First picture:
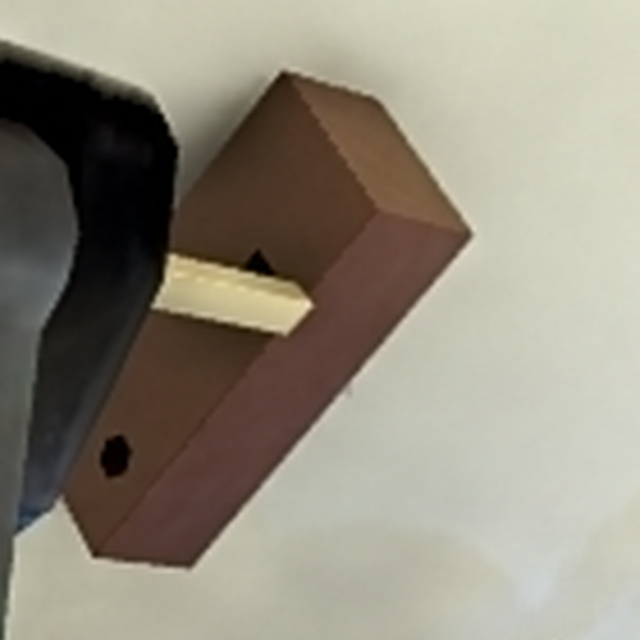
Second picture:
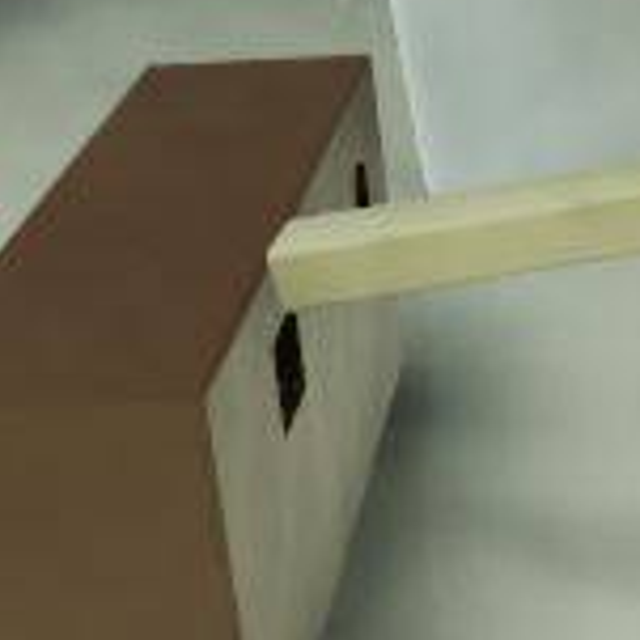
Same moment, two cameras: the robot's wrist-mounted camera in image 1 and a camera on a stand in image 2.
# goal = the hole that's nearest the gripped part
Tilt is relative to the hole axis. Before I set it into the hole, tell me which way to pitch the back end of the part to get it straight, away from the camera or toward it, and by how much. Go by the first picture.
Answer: Away from the camera by 12°
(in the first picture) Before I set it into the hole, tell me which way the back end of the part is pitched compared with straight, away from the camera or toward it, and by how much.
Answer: Toward the camera by 12°
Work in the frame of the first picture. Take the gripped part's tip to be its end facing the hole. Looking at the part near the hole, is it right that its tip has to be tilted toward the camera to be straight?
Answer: Yes
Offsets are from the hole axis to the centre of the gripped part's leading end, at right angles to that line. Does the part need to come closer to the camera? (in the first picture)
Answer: No.
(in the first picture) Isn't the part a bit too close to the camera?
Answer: Yes
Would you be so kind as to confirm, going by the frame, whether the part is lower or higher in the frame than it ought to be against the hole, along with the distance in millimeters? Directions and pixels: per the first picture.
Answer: Lower, 2 mm
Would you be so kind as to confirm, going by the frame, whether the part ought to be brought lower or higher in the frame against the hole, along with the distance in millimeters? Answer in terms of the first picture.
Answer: Higher, 2 mm
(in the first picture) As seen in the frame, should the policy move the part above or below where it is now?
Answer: Above
